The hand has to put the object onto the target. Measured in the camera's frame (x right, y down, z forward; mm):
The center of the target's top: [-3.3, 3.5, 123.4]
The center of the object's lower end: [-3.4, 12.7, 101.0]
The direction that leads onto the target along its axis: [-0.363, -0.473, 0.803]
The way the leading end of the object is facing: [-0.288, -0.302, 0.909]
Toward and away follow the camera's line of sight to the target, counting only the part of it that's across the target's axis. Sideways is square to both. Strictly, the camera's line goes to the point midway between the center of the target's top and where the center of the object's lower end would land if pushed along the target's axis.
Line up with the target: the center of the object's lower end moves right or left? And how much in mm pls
6 mm right
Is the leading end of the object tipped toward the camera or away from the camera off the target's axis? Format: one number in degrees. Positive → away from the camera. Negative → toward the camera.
+12.2
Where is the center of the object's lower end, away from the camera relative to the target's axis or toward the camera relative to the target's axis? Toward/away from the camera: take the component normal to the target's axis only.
Toward
